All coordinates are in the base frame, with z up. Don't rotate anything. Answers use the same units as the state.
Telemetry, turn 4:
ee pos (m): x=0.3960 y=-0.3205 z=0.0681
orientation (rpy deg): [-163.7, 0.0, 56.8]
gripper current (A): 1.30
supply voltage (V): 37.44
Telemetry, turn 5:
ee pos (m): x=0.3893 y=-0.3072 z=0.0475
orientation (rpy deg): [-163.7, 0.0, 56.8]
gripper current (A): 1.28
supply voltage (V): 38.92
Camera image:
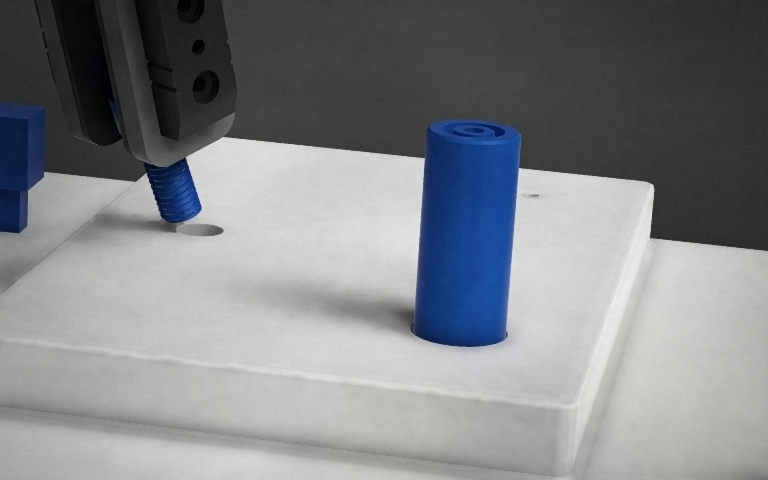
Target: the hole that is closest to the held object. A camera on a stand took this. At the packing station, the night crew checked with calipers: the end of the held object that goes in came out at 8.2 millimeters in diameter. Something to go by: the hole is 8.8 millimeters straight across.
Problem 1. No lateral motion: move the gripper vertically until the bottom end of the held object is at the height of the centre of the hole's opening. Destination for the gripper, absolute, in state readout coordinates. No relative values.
x=0.3893 y=-0.3072 z=0.0439
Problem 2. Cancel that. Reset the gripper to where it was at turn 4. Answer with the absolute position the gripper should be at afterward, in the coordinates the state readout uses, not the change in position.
x=0.3960 y=-0.3205 z=0.0681
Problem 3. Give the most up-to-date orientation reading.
[-163.7, 0.0, 56.8]
